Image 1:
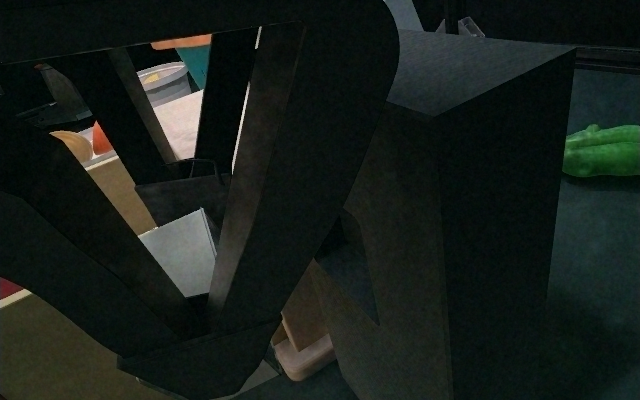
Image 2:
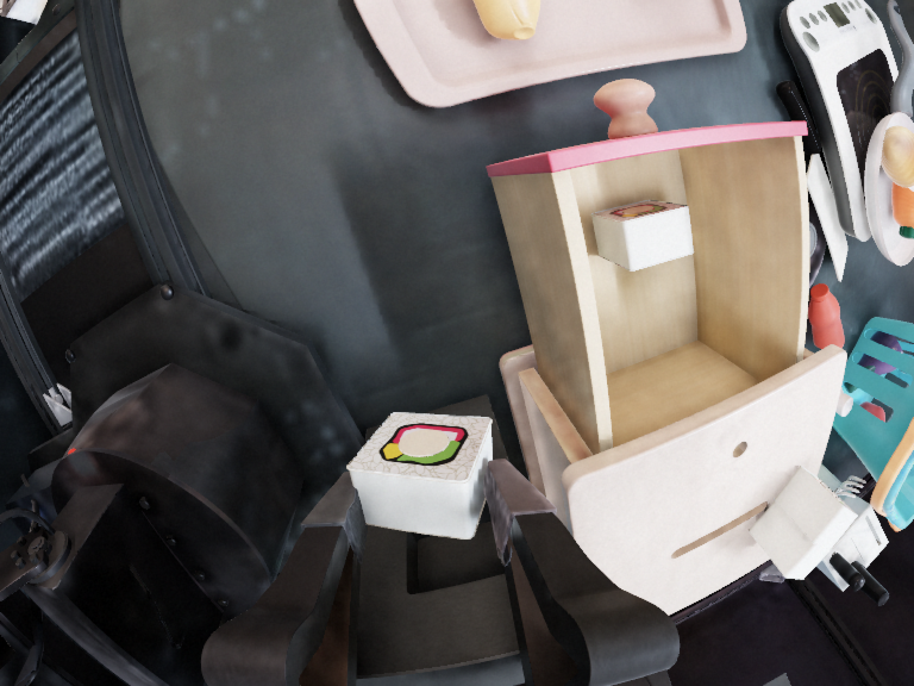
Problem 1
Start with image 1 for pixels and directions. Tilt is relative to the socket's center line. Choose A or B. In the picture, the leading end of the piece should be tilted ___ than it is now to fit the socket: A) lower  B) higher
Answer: B

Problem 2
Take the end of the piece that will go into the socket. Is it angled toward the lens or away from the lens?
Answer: Toward the lens

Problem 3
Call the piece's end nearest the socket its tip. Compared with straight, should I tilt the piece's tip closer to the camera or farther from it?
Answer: Farther from the camera.

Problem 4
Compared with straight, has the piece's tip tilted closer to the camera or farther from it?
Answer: Closer to the camera.
